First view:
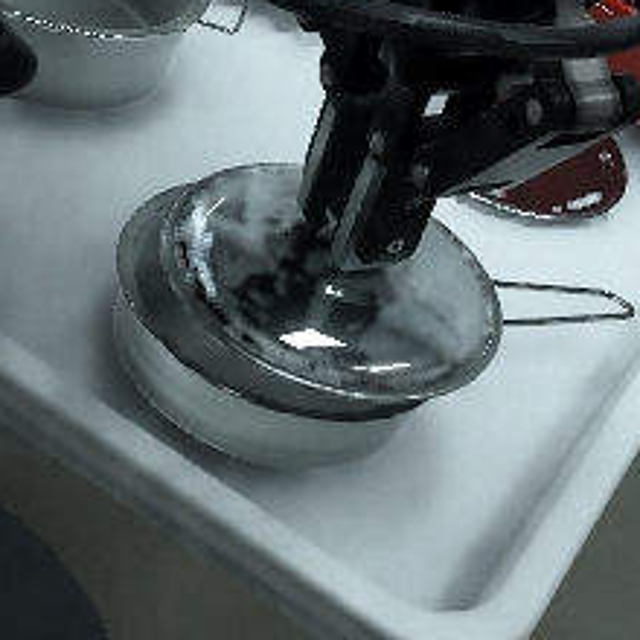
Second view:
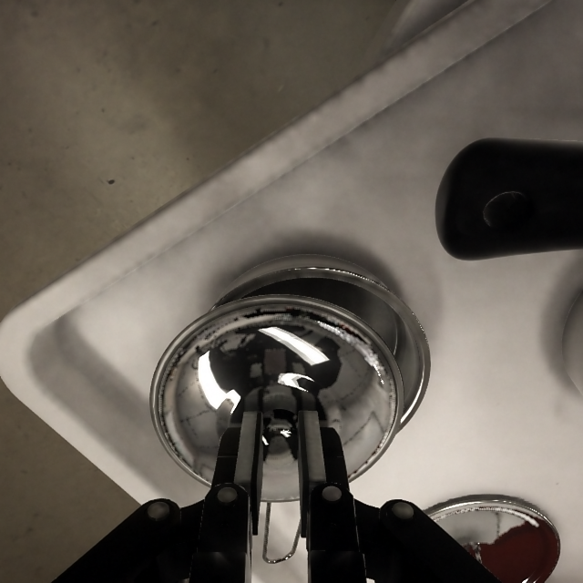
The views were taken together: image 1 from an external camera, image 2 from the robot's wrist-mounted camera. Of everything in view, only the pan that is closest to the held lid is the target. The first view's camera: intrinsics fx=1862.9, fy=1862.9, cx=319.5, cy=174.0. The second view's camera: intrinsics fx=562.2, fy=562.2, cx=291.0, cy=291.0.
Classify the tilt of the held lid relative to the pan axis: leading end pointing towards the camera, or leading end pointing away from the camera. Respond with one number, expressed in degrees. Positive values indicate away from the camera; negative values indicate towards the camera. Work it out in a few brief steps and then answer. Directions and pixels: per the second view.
If it were straight, the held lid would be seen about 39° from end-on
It's seen about 37° from end-on
Its back end leans 39 - 37 = 2° towards the camera, so its leading end points away from the camera
Answer: 2
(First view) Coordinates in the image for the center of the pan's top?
[290, 291]
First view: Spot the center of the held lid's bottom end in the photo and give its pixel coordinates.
[332, 279]
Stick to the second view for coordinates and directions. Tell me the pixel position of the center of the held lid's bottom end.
[278, 406]
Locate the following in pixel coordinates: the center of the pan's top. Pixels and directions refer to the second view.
[308, 378]
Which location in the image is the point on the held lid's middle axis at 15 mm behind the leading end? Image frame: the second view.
[278, 432]
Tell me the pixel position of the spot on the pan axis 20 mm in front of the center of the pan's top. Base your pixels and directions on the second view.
[311, 410]
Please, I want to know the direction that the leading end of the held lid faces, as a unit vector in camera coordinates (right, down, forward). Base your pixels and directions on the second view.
[-0.04, -0.44, 0.90]
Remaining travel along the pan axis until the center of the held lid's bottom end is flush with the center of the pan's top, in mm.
15.6 mm
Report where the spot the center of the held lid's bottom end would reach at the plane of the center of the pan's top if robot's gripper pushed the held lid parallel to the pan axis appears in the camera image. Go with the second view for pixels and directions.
[277, 381]
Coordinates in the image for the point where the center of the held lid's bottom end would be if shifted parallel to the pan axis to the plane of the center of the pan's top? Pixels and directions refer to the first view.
[314, 321]
